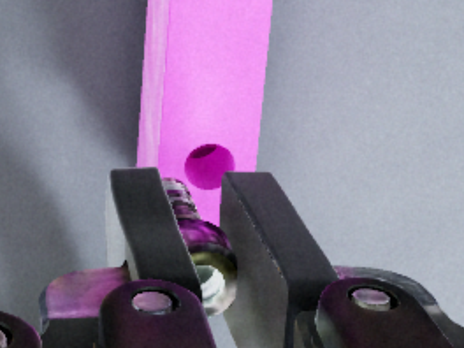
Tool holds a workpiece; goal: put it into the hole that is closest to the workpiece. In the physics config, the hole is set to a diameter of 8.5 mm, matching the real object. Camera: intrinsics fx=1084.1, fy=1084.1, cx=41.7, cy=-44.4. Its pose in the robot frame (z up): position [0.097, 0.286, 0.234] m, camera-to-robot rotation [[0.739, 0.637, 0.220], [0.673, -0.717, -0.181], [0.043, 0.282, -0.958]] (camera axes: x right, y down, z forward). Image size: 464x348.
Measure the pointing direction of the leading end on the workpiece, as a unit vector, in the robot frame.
[-0.05, -0.02, -1.00]
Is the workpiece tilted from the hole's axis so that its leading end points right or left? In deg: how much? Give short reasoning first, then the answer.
Leading end at (166, 198)
10 mm back along its center line: (179, 232)
If it were straight, that would be at (176, 231)
The difference has a component of 2.7 px right
At about 6.49 px/mm, that's 2.7 / 6.49 = 0.4 mm
Its back end leans asin(0.4 / 10) = 2° that way, so its leading end points left
So: 2 degrees left
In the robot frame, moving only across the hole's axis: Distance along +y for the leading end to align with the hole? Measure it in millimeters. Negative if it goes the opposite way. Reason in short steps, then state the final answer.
Move right ≈ 8.5 mm, along [0.47, 0.88, 0.00]
Move to the far side ≈ -0.1 mm, along [0.88, -0.47, 0.00]
y: 8.5 × 0.88 + -0.1 × -0.47 = 7.5 mm
So: 7.5
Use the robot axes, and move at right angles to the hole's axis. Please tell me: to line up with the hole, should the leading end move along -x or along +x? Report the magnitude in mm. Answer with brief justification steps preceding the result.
Move right ≈ 8.5 mm, along [0.47, 0.88, 0.00]
Move to the far side ≈ -0.1 mm, along [0.88, -0.47, 0.00]
x: 8.5 × 0.47 + -0.1 × 0.88 = 3.9 mm
So: 3.9 mm +x
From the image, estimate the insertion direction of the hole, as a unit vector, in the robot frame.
[0.00, 0.00, -1.00]
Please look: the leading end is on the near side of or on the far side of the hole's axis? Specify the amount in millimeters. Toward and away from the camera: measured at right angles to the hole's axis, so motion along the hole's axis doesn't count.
0.1 mm to the far side
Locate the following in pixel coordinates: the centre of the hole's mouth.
(209, 166)
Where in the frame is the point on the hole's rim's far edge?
(217, 188)
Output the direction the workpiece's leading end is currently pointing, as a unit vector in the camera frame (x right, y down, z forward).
[-0.09, -0.30, 0.95]
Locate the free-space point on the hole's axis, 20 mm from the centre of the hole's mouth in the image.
(235, 229)
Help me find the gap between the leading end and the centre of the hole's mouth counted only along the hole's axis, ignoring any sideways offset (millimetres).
5.1
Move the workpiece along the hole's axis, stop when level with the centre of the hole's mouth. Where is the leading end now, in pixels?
(161, 183)
